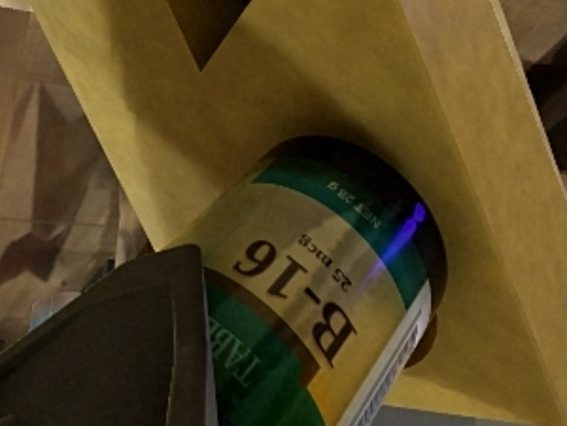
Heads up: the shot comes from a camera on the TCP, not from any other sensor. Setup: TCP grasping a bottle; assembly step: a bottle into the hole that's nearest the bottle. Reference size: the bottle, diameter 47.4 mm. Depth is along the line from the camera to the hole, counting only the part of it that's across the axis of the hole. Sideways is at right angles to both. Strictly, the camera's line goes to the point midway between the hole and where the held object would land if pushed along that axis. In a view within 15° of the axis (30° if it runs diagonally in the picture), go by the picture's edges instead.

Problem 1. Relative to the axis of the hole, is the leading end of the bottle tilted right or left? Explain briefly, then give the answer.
Leading end at (351, 226)
30 mm back along its center line: (268, 327)
If it were straight, that would be at (272, 333)
The difference has a component of 5.9 px left
At about 5.63 px/mm, that's 5.9 / 5.63 = 1.0 mm
Its rear end leans asin(1.0 / 30) = 2° that way, so its leading end points right
Answer: right
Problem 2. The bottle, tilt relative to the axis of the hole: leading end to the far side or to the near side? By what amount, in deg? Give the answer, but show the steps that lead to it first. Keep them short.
If it were straight, the bottle would be seen about 51° from end-on
It's seen about 50° from end-on
Its rear end leans 51 - 50 = 1° to the near side, so its leading end points to the far side
Answer: 1° to the far side
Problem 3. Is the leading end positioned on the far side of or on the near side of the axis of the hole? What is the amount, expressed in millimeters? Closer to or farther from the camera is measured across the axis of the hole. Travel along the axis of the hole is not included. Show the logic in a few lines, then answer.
Leading end at (351, 226), hole at (339, 285)
Gap along the axis ≈ 0.9 mm
Pushed straight in, it lands at (353, 223)
Its miss has a component of 56.5 px to the near side
Scale that way ≈ 2.93 px/mm
Offset = 56.5 / 2.93 = 19.3 mm
Answer: 19.3 mm to the near side
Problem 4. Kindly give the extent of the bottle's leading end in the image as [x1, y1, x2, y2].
[264, 131, 450, 316]
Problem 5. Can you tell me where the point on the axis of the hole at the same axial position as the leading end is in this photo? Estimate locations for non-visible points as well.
(337, 287)
